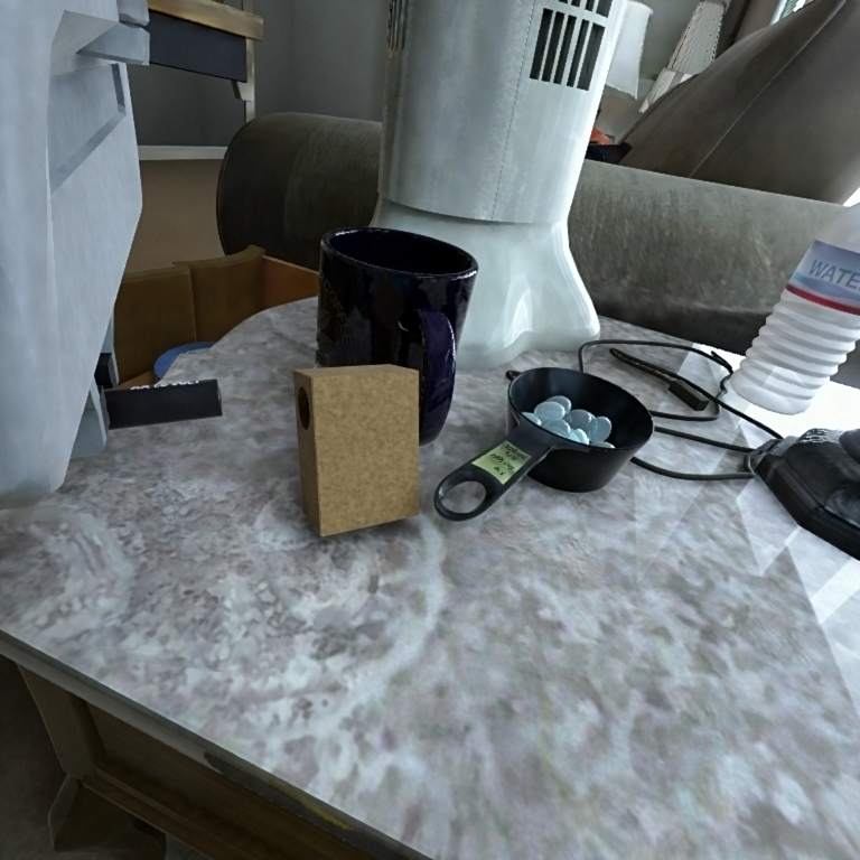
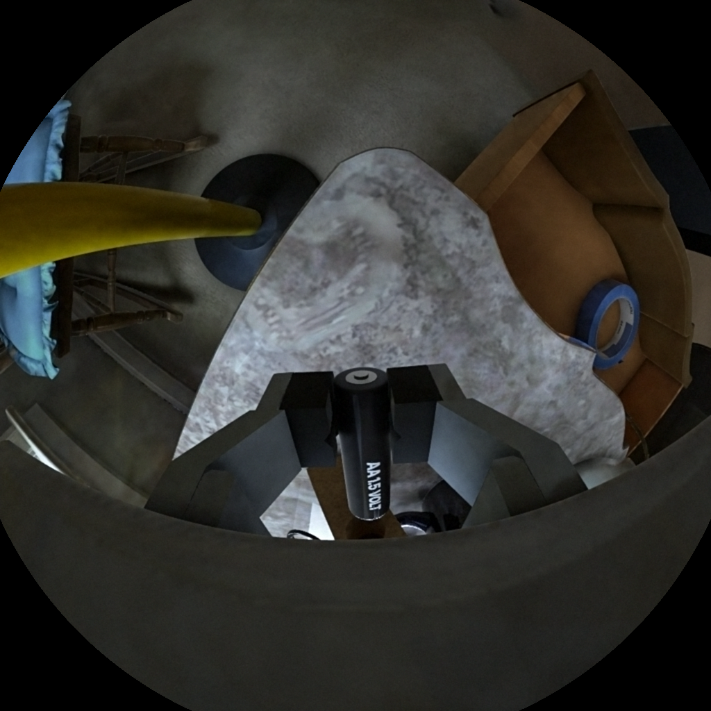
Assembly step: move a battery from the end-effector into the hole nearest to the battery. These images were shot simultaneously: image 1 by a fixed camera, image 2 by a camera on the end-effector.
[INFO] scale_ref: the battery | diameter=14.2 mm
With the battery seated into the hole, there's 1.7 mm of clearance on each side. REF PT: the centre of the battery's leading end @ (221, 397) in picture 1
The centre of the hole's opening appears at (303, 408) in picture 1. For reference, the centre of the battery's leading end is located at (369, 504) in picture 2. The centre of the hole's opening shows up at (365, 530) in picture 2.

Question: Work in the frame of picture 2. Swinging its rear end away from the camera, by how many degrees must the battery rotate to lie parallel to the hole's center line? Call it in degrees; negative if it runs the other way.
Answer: -4
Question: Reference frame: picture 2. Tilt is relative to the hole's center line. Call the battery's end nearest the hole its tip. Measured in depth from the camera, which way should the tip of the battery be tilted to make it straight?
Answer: Away from the camera
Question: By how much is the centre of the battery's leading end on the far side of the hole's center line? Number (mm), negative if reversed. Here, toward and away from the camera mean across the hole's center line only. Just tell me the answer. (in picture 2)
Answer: -5.7
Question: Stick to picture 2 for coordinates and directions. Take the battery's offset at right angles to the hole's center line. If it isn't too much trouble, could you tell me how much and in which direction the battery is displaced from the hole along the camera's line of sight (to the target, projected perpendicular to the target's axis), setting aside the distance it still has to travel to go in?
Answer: 5.7 mm toward the camera
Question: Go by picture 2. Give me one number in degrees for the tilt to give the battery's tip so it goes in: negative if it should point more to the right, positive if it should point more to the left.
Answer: -6°
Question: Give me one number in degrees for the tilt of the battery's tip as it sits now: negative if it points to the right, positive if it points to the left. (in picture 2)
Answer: +6°
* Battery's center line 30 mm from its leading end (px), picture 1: (128, 407)
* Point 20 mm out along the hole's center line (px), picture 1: (251, 413)
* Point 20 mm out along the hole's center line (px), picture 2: (358, 508)
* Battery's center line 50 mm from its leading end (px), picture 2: (361, 375)
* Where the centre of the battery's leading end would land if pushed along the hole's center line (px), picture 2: (377, 538)
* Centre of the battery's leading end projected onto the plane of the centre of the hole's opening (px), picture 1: (301, 391)
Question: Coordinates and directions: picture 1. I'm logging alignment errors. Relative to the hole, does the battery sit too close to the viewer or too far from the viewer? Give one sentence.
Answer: It sits too far from the viewer.
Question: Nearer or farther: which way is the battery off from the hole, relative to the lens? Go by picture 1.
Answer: Farther
